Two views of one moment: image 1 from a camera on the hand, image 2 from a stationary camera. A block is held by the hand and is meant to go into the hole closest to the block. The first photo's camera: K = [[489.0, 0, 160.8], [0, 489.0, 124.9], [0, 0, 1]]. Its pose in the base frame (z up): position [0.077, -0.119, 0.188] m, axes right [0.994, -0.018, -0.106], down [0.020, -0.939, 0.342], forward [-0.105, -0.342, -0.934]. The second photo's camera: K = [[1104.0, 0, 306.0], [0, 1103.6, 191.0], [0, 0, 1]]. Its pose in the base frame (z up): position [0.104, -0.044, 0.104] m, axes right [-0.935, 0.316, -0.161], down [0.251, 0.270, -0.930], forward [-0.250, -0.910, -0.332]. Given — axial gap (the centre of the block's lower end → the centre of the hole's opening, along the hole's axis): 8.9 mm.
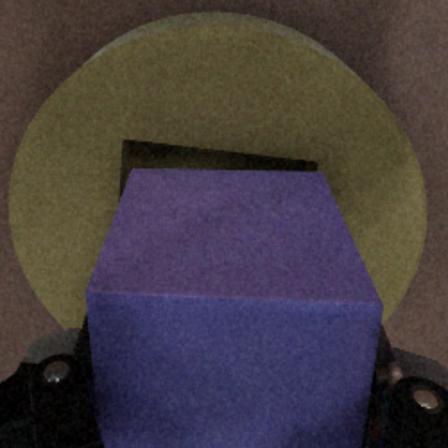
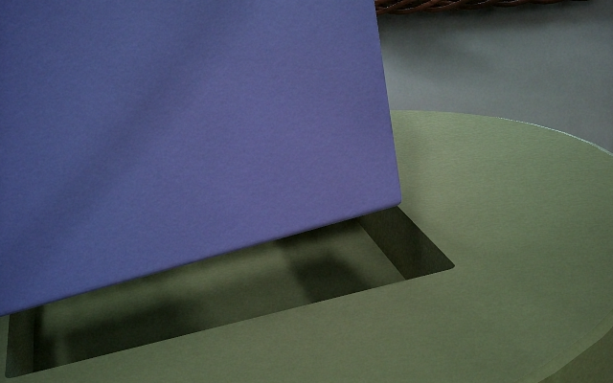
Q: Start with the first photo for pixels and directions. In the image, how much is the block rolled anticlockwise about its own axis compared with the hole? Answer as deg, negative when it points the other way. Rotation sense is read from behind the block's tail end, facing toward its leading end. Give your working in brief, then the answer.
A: Across its leading end, its midline runs from [136, 247] to [315, 254]
Matched to the hole, that would run from [136, 238] to [314, 262]
So it's rolled about 7° anticlockwise
Answer: 7

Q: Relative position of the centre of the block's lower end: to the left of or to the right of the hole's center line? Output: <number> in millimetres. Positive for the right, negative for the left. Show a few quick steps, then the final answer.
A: Leading end at [224, 250], hole at [207, 235]
Gap along the axis ≈ 8.9 mm
Pushed straight in, it lands at [223, 236]
Its miss has a component of 15.8 px to the right
Scale that way ≈ 2.83 px/mm
Offset = 15.8 / 2.83 = 5.6 mm
Answer: 5.6

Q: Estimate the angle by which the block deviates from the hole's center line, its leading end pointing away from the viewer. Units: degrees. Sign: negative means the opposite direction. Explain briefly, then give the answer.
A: If it were straight, the block would be seen about 34° from end-on
It's seen about 35° from end-on
Its tail end leans 35 - 34 = 1° away from the viewer, so its leading end points toward the viewer
Answer: -1
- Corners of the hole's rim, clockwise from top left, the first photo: [122, 138], [318, 161], [284, 321], [113, 297]
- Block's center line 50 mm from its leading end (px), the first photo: [226, 370]
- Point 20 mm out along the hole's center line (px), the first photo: [206, 269]
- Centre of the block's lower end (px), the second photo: [163, 201]
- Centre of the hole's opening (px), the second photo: [206, 242]
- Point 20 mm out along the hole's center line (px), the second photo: [182, 129]
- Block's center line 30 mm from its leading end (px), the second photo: [124, 22]
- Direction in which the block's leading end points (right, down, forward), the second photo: [0.16, 0.93, 0.33]
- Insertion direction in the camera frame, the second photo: [0.16, 0.93, 0.33]
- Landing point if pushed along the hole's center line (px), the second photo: [174, 251]

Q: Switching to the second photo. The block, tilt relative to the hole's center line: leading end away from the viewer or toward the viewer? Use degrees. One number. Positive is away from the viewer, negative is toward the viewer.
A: 0

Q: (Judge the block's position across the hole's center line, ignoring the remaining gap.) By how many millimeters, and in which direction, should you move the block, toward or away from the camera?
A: 0.8 mm away from the camera
